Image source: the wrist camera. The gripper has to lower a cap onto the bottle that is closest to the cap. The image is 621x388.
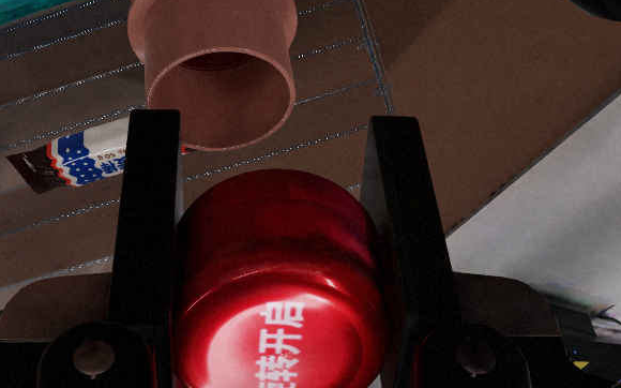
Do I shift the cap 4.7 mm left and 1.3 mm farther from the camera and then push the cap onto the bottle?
Not yet. Swing the cap's back end 5° right and 15° farther from the camera, pivoting on its leading end. Then make that move, and guide it straight on.
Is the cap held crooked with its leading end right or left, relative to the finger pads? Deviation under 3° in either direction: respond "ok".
ok
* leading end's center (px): (275, 250)
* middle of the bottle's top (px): (221, 103)
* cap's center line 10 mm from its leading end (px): (277, 301)
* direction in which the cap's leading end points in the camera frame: [-0.03, -0.55, 0.83]
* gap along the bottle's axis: 29.7 mm
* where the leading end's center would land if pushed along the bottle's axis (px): (250, 93)
